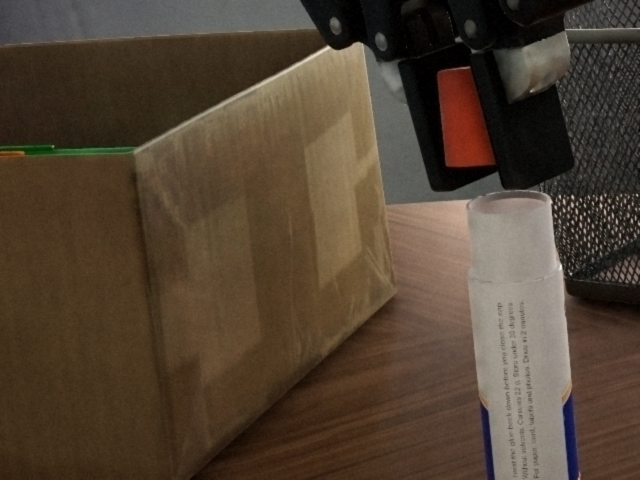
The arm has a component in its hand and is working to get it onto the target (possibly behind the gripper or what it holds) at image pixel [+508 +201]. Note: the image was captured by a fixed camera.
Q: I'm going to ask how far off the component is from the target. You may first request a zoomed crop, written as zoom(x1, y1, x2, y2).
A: zoom(420, 120, 580, 280)
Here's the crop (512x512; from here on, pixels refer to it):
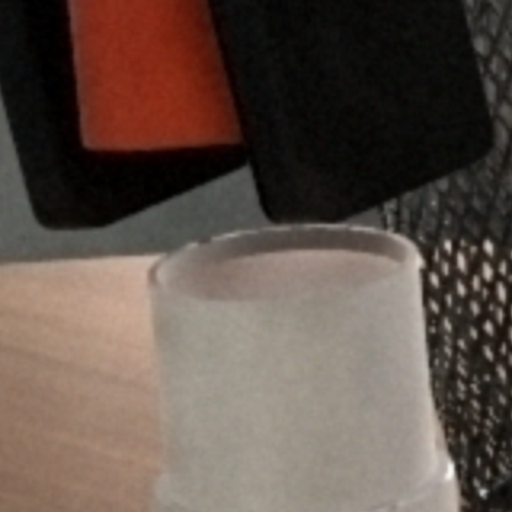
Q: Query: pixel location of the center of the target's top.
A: x=282, y=262
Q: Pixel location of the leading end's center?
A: x=239, y=131
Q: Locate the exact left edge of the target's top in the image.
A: x=146, y=275
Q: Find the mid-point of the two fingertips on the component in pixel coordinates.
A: x=264, y=193
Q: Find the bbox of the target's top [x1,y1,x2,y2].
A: [148, 224, 417, 301]
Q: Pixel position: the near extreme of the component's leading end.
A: x=240, y=142
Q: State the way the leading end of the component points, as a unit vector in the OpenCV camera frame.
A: [0.11, 0.99, 0.10]
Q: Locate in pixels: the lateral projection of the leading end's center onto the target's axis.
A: x=270, y=132
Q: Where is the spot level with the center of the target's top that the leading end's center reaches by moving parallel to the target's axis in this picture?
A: x=251, y=260
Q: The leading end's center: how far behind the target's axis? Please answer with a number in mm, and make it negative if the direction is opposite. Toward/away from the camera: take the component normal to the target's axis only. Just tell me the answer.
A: +1
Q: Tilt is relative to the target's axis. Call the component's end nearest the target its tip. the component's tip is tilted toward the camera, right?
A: yes
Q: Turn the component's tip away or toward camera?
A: away
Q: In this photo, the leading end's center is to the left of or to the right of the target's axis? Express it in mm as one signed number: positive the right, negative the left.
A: -3
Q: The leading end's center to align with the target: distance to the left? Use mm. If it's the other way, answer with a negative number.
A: -3
